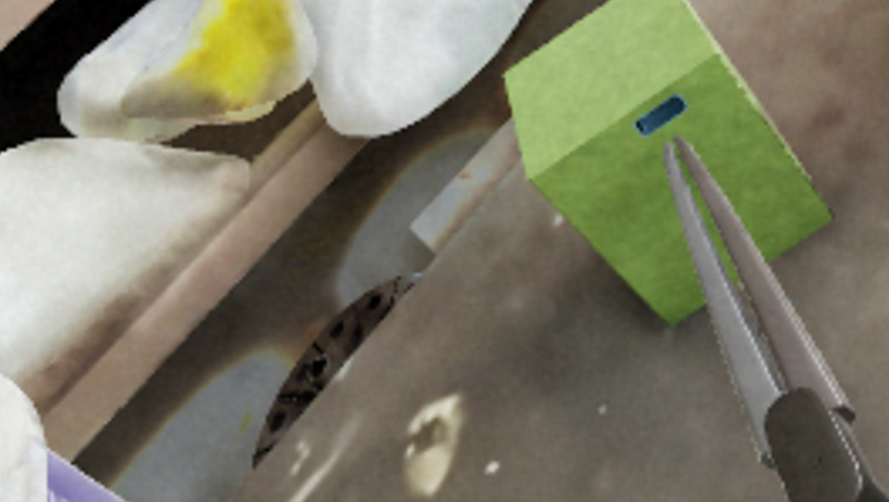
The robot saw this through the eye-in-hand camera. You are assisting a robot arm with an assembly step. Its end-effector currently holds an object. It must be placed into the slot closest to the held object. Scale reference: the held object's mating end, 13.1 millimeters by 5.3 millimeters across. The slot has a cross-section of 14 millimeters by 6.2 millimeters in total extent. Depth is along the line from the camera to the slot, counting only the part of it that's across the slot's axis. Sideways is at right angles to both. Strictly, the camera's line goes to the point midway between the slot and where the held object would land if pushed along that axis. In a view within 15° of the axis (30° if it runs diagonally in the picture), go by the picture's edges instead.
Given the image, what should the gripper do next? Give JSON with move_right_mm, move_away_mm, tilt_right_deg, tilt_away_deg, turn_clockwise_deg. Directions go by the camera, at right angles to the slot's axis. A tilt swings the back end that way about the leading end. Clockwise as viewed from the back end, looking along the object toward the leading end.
{"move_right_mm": 0.3, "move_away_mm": -2.1, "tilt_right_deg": 0, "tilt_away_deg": -4, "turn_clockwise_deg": 2}
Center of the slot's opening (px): (660, 115)
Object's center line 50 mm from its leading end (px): (744, 297)
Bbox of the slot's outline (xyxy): [633, 93, 687, 137]
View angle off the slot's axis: 40°
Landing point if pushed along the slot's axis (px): (662, 121)
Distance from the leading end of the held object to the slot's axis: 2 mm
